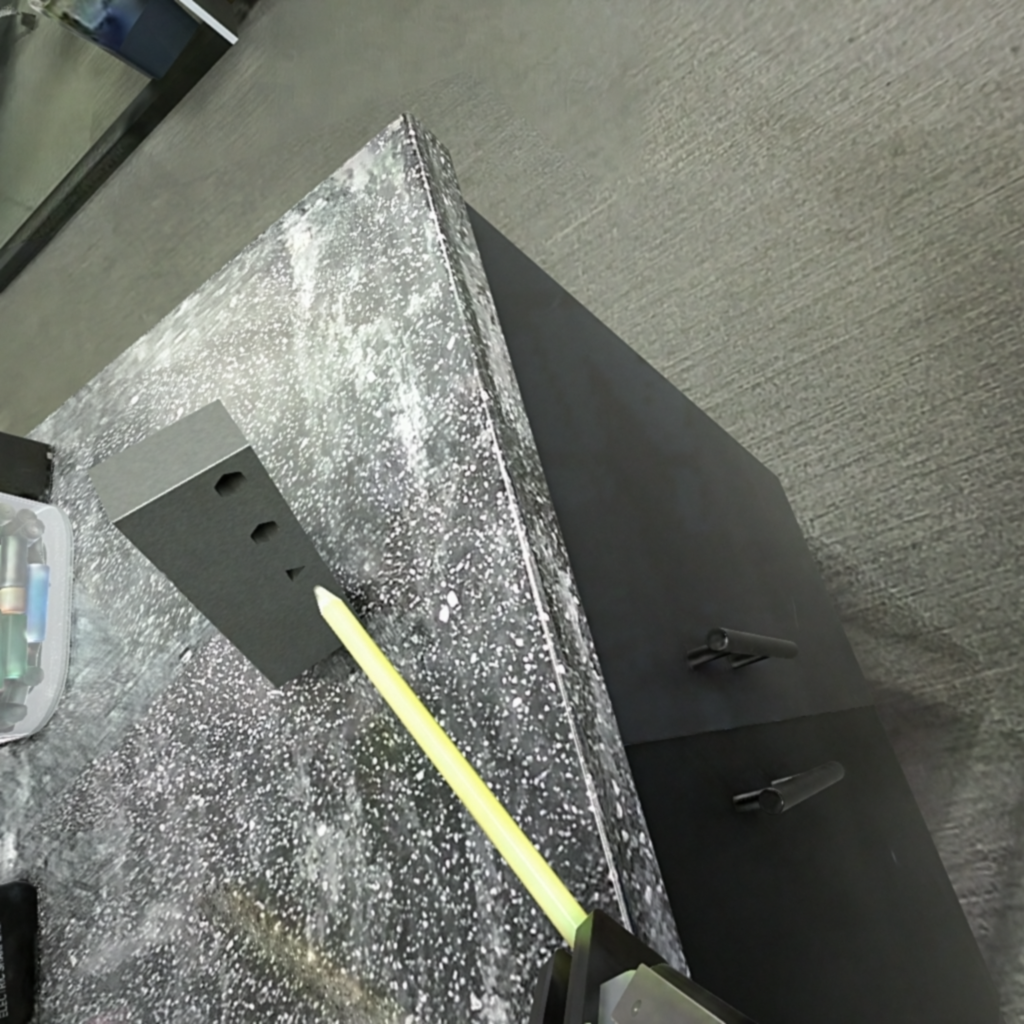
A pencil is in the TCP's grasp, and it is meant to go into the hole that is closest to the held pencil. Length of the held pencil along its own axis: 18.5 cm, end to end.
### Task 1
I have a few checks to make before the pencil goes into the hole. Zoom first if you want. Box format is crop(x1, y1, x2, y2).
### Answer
crop(220, 440, 420, 640)
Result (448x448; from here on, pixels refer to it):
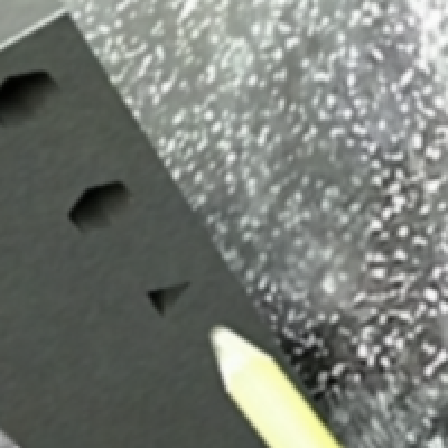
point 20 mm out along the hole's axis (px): (156, 294)
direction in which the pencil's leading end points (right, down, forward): [-0.62, -0.59, 0.52]

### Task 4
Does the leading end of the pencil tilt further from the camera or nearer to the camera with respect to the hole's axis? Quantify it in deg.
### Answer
further, 1 degree

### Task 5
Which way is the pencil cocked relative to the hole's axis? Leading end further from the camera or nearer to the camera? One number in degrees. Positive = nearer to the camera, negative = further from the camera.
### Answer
-1
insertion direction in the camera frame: [-0.58, -0.62, 0.53]
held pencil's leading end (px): (215, 329)
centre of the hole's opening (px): (101, 207)
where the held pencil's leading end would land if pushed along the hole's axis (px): (130, 198)
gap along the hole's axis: 29.7 mm

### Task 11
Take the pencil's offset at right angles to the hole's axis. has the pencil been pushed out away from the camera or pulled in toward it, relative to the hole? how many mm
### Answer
pushed out away from the camera, 1.7 mm

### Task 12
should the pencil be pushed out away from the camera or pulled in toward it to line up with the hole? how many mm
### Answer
pulled in toward the camera, 1.7 mm
